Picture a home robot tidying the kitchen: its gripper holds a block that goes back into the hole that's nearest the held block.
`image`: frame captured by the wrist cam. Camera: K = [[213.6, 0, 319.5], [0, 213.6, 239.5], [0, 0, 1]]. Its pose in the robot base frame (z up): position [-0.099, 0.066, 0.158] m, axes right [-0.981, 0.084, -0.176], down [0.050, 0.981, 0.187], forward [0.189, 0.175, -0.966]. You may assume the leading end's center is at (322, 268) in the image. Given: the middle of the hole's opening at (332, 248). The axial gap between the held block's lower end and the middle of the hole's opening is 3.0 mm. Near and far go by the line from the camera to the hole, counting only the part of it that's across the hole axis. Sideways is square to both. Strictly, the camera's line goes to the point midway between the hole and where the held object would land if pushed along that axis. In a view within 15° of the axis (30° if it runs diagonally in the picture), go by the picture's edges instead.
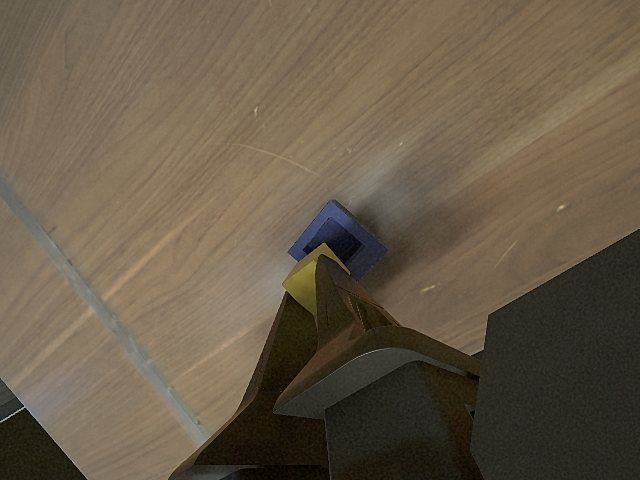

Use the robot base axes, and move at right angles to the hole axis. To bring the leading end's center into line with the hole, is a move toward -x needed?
yes
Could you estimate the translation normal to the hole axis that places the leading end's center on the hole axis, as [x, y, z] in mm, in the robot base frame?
[-6.8, -11.6, 0.0]
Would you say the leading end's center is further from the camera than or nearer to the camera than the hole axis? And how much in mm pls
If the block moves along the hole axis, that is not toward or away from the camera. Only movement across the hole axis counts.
further, 13.4 mm
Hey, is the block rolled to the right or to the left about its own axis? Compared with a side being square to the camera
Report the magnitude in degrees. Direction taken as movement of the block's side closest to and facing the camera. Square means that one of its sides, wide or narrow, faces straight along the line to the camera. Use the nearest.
right, 27°
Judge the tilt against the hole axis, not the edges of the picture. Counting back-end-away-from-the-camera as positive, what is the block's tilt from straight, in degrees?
10 degrees
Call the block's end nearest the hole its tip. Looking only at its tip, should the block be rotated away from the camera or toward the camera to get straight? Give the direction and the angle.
Away from the camera, 10°
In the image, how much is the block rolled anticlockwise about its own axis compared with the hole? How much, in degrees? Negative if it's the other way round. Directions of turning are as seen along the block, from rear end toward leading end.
-10
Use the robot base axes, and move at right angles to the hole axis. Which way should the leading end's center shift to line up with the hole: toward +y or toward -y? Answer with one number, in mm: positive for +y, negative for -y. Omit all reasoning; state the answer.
-11.6
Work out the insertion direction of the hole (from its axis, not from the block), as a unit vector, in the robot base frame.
[0.00, 0.00, -1.00]
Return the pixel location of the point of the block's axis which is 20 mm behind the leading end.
(314, 285)
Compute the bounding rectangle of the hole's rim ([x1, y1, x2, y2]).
[301, 215, 365, 278]
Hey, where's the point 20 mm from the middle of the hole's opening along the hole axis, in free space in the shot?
(328, 256)
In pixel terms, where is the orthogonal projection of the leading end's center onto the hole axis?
(332, 249)
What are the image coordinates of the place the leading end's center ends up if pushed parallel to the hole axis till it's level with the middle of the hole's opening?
(323, 266)
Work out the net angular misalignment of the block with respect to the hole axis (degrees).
10°
